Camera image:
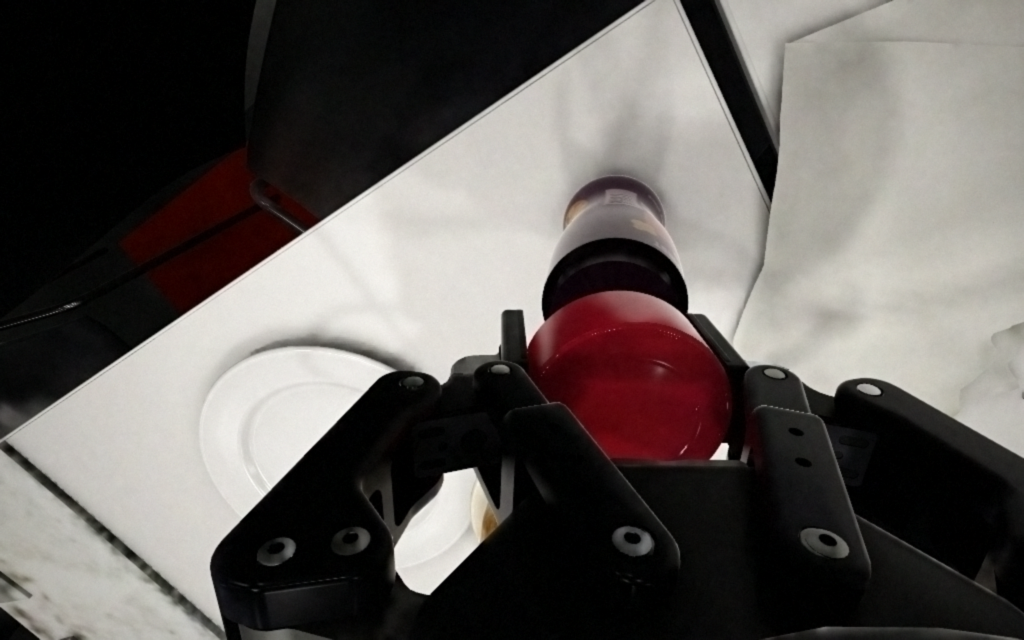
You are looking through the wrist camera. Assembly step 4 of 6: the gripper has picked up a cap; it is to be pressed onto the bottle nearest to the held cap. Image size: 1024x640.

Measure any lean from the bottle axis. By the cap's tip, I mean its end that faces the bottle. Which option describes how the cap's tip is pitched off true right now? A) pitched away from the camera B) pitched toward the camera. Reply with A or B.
A
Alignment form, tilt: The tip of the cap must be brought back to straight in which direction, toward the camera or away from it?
The tip must be brought back 3° toward the camera.
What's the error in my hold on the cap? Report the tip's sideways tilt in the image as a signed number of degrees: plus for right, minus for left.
-10°
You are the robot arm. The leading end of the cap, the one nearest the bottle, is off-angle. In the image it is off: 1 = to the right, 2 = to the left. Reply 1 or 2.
2
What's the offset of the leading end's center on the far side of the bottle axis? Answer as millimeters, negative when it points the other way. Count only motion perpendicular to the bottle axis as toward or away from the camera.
0.1
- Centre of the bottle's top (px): (613, 321)
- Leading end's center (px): (612, 375)
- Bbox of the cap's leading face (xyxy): [521, 290, 703, 450]
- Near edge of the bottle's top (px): (613, 259)
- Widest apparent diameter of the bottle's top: 133 px
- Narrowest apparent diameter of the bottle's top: 115 px
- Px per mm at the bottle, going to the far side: 2.8
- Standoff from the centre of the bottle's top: 32.1 mm
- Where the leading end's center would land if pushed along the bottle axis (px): (612, 322)
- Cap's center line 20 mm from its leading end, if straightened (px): (612, 419)
